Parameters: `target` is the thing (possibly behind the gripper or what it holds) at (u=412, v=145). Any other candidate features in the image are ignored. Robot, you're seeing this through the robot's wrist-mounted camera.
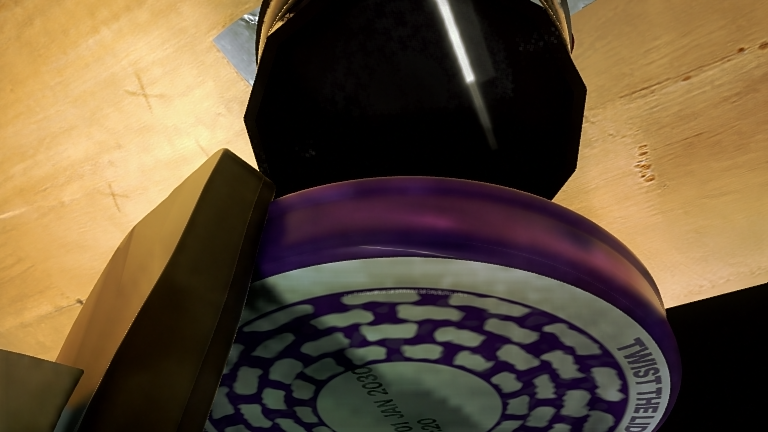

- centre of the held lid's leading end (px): (408, 360)
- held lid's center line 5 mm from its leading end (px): (408, 393)
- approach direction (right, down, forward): [0.04, -0.60, 0.80]
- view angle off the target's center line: 29 degrees
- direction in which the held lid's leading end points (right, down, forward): [0.03, -0.68, 0.73]
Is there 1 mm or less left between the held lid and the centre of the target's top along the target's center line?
no
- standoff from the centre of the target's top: 35.7 mm
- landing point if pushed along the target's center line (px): (408, 209)
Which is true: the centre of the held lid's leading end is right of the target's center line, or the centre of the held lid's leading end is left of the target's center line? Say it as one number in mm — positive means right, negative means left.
-0.9
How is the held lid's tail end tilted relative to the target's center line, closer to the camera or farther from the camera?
farther
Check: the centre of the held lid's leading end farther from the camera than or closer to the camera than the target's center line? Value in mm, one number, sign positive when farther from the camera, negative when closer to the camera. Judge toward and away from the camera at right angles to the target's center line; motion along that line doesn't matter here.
+14.3
